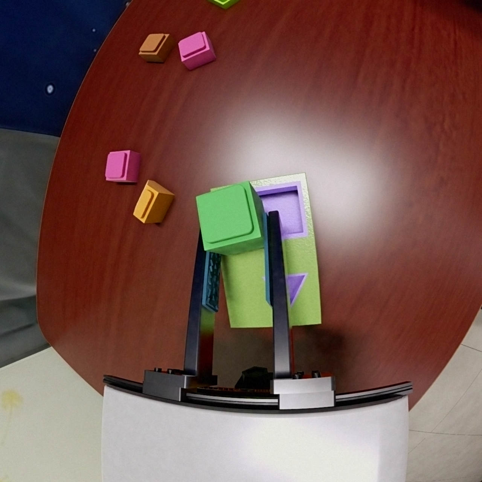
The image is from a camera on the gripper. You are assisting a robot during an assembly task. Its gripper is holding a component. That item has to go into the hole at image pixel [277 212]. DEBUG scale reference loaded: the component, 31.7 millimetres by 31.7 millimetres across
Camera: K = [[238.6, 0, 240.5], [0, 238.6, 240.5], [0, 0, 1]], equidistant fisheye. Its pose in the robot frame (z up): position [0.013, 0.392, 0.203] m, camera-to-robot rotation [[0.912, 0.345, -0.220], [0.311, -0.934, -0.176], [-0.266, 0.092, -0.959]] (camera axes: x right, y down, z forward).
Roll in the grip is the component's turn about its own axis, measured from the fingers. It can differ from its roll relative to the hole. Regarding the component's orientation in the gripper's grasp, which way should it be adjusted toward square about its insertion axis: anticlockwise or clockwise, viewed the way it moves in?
Clockwise
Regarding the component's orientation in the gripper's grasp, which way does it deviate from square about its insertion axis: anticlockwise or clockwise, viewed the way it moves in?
Anticlockwise
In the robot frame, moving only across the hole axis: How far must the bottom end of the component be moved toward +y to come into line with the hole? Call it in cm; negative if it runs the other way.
1.73
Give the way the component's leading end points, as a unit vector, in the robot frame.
[0.08, -0.20, -0.98]
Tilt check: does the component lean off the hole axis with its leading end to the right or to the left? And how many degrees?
right, 1 deg
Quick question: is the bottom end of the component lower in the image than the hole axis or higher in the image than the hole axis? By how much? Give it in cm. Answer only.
lower, 1.10 cm
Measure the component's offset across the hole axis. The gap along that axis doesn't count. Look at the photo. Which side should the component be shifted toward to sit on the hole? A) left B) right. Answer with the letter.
B
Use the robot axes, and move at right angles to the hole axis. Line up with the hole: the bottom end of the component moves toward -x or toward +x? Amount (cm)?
+x, 1.67 cm
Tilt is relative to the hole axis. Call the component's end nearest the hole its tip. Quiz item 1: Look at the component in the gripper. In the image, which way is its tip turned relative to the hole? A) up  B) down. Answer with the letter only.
B
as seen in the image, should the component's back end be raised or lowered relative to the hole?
it should be lowered.
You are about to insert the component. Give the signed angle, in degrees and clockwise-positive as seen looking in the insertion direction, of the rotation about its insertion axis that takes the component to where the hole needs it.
+7°
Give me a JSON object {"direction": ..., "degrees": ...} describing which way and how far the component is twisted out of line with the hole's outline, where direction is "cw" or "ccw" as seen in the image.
{"direction": "ccw", "degrees": 7}
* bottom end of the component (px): (244, 227)
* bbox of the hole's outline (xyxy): [251, 185, 303, 238]
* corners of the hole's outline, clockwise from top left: (251, 192), (296, 185), (303, 232), (257, 238)
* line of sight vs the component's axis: 18 deg
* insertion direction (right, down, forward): [0.27, -0.09, 0.96]
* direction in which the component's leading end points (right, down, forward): [0.27, 0.12, 0.95]
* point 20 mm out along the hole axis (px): (273, 211)
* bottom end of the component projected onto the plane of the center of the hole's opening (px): (246, 227)
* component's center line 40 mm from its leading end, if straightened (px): (225, 231)
